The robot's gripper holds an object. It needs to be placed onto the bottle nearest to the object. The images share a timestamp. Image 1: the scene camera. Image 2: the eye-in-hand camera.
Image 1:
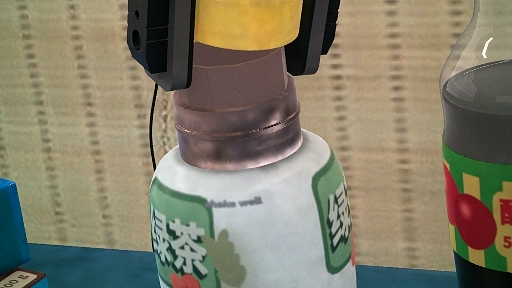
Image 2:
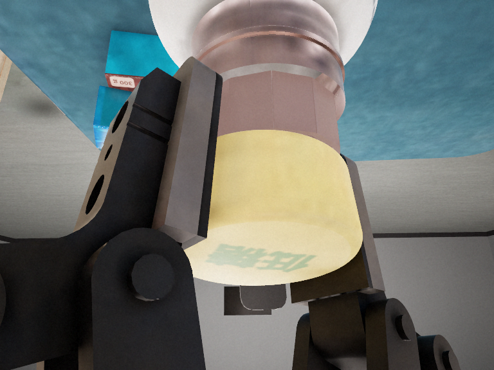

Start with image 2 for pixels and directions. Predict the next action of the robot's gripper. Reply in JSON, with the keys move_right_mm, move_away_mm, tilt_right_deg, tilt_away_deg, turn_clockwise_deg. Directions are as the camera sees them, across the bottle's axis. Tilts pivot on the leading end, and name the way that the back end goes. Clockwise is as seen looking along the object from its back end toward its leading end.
{"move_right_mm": 2.5, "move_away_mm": 1.9, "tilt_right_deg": -1, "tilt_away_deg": 14, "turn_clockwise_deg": 0}
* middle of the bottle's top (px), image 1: (228, 49)
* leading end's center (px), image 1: (234, 24)
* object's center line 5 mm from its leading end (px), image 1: (235, 9)
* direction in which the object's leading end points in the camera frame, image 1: [-0.12, 0.88, 0.46]
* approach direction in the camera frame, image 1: [0.12, 0.92, 0.37]
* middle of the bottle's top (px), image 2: (268, 162)
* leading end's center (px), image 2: (258, 189)
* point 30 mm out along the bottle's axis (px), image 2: (273, 292)
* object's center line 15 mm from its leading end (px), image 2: (261, 250)
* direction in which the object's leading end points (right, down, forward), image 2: [-0.02, -0.84, 0.55]
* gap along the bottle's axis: 7.4 mm
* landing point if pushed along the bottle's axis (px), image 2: (257, 159)
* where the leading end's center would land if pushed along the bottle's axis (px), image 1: (237, 46)
